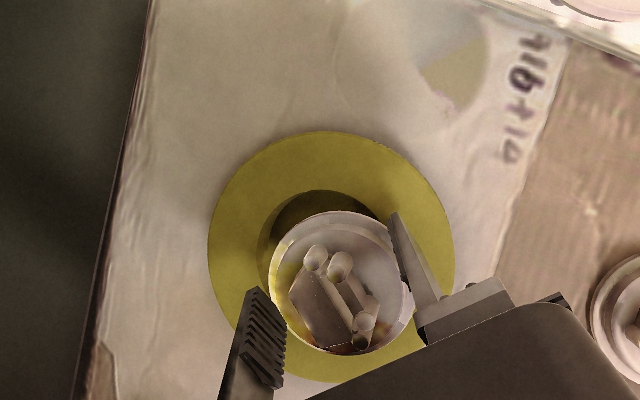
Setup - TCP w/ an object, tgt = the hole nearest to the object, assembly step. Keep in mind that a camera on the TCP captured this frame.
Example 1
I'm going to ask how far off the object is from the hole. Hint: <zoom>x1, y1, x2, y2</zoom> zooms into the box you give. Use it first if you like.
<zoom>190, 70, 520, 400</zoom>
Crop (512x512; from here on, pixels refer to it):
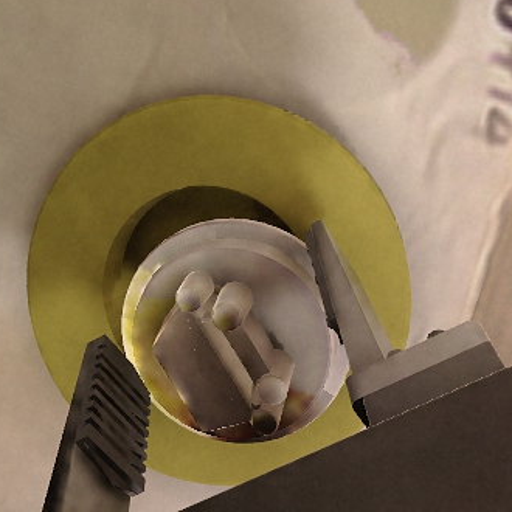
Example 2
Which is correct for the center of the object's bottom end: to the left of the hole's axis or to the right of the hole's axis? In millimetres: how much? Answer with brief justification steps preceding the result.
Leading end at [235, 330], hole at [204, 294]
Gap along the axis ≈ 19.6 mm
Pushed straight in, it lands at [248, 314]
Its miss has a component of 43.6 px to the right
Scale that way ≈ 3.02 px/mm
Offset = 43.6 / 3.02 = 14.4 mm
Answer: right, 14.4 mm
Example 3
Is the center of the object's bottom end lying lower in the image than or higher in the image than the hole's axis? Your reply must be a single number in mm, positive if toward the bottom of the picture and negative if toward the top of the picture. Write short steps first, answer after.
Leading end at [235, 330], hole at [204, 294]
Gap along the axis ≈ 19.6 mm
Pushed straight in, it lands at [248, 314]
Its miss has a component of 16.7 px toward the bottom of the picture
Scale that way ≈ 3.04 px/mm
Offset = 16.7 / 3.04 = 5.5 mm
Answer: 5.5
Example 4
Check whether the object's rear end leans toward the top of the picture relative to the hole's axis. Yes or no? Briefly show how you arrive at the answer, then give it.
Leading end at [235, 330]
20 mm back along its center line: [223, 357]
If it were straight, that would be at [219, 349]
The difference has a component of 7.0 px toward the bottom of the picture
At about 3.67 px/mm, that's 7.0 / 3.67 = 1.9 mm
Its rear end leans asin(1.9 / 20) = 5° that way, so its leading end points toward the top of the picture
Answer: no
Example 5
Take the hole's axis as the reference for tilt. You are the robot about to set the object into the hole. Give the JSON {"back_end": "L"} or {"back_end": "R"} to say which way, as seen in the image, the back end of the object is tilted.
{"back_end": "R"}
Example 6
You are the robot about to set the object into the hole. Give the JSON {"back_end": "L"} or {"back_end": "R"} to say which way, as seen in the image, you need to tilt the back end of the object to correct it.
{"back_end": "L"}
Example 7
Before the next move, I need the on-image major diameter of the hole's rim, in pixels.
220 px
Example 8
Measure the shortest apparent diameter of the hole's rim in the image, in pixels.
207 px
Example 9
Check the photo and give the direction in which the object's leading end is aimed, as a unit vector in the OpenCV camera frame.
[0.20, -0.18, 0.96]
